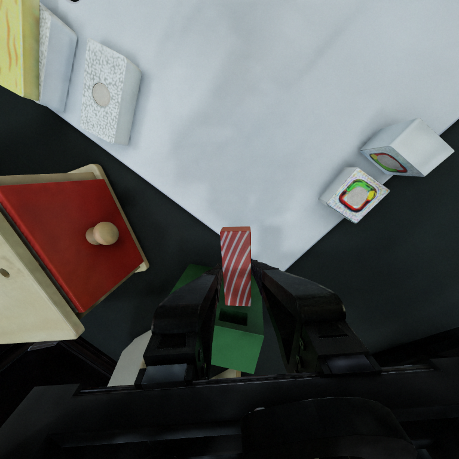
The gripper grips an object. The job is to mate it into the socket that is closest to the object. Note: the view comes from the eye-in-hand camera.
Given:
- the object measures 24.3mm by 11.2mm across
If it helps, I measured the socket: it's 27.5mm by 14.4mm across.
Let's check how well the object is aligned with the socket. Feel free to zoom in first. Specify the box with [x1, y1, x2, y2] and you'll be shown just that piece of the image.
[180, 210, 350, 380]
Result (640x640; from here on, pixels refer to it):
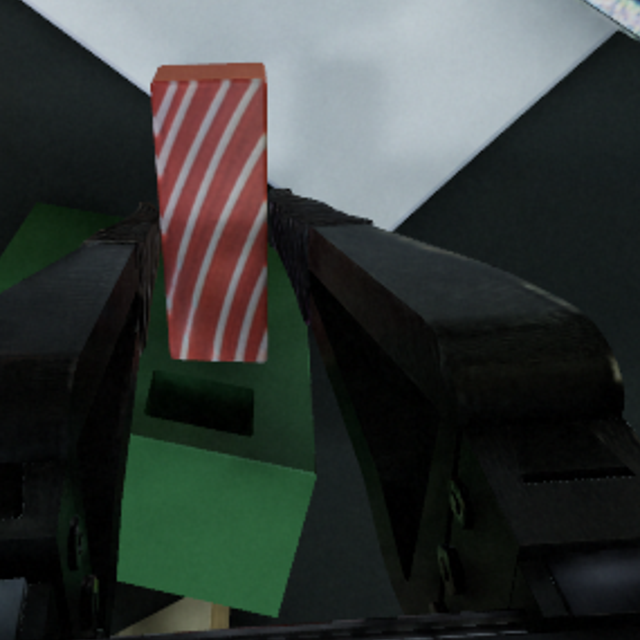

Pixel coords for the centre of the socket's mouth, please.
(200, 401)

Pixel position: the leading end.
(219, 345)

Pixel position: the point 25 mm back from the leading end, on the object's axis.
(216, 264)

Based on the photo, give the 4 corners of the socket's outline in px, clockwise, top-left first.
(153, 369), (254, 389), (252, 437), (143, 414)

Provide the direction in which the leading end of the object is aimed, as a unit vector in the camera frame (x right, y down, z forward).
[0.05, 0.94, 0.34]

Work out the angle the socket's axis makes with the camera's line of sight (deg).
41°

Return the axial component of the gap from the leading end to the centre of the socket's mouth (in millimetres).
15.5 mm

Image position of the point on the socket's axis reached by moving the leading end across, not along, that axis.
(208, 356)

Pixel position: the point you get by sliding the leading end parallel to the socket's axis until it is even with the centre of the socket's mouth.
(211, 390)

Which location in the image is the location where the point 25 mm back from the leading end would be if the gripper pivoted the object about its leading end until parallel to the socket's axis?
(233, 266)

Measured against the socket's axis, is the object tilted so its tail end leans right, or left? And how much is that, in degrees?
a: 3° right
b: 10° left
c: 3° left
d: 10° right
b

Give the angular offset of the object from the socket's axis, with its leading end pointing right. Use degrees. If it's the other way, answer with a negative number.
10

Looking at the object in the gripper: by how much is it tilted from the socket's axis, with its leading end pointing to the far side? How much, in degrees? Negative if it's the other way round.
0

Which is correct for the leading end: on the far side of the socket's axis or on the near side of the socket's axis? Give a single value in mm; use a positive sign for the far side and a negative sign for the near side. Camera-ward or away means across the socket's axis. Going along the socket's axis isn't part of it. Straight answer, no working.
4.2

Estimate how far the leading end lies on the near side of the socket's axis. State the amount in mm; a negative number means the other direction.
-4.2

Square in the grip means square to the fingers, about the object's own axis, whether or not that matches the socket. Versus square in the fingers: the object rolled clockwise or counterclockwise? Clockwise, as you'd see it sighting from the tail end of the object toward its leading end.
clockwise

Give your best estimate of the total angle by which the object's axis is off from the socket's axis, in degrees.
10°
